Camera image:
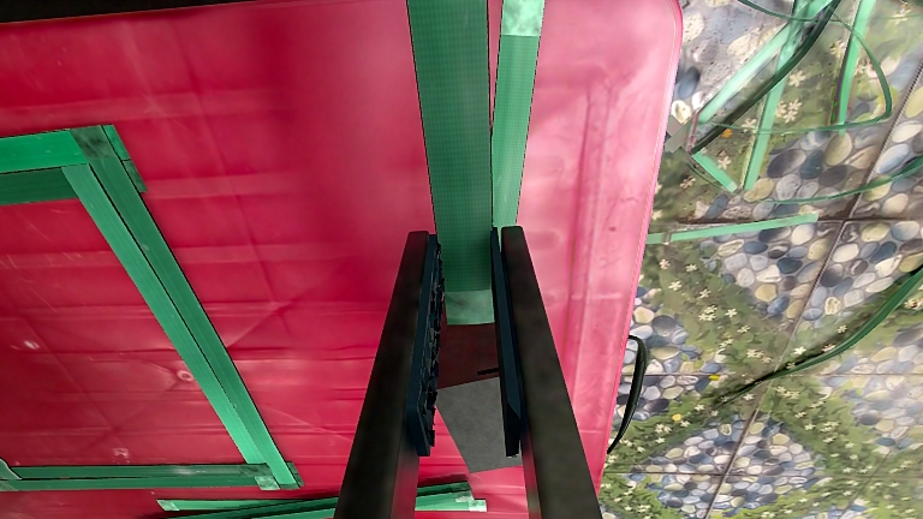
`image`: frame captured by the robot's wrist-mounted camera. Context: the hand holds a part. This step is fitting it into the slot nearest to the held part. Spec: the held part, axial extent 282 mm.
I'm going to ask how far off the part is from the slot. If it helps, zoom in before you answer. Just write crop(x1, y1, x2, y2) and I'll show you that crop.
crop(230, 160, 560, 490)
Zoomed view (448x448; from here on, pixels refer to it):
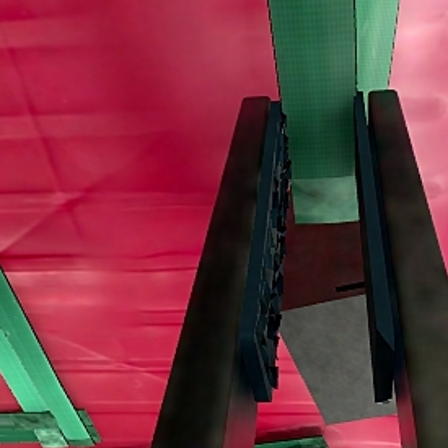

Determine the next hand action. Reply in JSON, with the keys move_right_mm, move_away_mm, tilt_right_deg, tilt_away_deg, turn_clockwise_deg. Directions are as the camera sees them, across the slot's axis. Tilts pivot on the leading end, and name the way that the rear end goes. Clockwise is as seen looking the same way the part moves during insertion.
{"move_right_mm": 3.0, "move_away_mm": 3.0, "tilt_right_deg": -12, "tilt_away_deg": 10, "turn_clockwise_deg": 0}
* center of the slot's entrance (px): (364, 284)
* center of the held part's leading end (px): (327, 221)
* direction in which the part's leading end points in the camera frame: [0.07, 0.82, 0.57]

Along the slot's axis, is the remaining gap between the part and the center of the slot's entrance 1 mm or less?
no
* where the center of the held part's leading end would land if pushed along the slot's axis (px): (356, 296)
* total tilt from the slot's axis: 16°
